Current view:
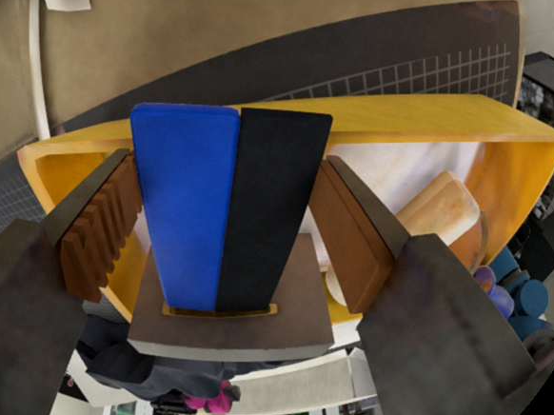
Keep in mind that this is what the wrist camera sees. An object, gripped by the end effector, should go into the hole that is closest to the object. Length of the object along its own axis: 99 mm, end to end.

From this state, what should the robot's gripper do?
Swing the object's tail end 4.0° left, pivoting on its leading end. Shift the object 0.9 mm right. Then push it straight in.
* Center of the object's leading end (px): (217,307)
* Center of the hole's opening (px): (219,310)
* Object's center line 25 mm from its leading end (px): (221,283)
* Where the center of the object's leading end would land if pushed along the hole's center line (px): (217,311)
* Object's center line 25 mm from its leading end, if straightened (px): (216,282)
